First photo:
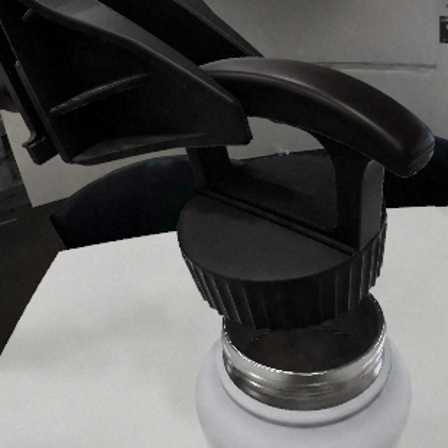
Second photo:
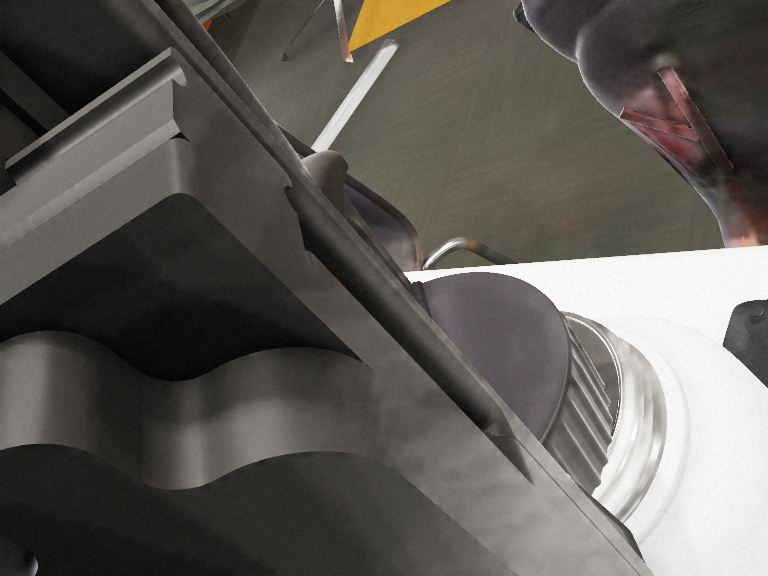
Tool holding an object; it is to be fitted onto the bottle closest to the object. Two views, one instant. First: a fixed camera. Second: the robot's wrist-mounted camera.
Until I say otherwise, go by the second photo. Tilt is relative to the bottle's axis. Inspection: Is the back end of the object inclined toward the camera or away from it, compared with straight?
The back end is inclined 2° toward the camera.
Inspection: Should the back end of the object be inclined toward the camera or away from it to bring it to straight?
The back end should be inclined 2° away from the camera.
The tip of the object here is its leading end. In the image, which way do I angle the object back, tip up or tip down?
Tip up
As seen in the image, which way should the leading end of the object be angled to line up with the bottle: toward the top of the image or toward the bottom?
top
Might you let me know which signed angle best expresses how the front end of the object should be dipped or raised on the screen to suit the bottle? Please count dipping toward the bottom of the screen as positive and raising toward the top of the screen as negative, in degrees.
-12°
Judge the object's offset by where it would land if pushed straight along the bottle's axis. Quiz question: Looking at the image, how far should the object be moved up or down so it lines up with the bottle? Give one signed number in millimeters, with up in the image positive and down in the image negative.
+14 mm
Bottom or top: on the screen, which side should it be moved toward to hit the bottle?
top
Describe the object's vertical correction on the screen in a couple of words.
Move it up
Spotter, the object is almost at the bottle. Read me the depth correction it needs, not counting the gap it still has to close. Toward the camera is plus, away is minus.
-8 mm
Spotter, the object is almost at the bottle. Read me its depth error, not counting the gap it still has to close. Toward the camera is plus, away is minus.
+8 mm
